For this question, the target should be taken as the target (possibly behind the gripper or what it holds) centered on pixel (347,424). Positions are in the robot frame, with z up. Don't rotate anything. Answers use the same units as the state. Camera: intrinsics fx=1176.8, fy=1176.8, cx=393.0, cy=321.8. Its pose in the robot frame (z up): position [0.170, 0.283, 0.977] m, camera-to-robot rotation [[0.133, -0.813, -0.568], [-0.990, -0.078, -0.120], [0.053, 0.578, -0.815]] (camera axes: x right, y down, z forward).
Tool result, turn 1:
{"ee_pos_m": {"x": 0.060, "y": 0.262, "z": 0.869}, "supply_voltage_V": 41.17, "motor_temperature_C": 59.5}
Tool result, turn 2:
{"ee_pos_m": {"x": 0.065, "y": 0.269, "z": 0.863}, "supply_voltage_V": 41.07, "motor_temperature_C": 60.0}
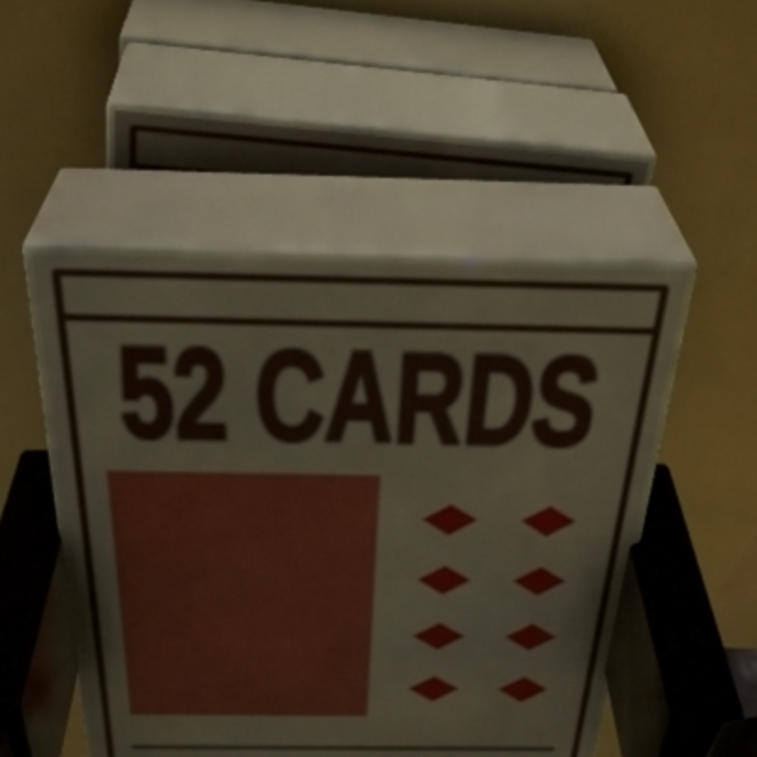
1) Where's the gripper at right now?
{"x": 0.065, "y": 0.269, "z": 0.863}
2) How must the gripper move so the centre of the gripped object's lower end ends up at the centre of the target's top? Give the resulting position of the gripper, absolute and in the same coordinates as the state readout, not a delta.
{"x": 0.065, "y": 0.269, "z": 0.849}
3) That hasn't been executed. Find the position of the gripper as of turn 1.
{"x": 0.060, "y": 0.262, "z": 0.869}
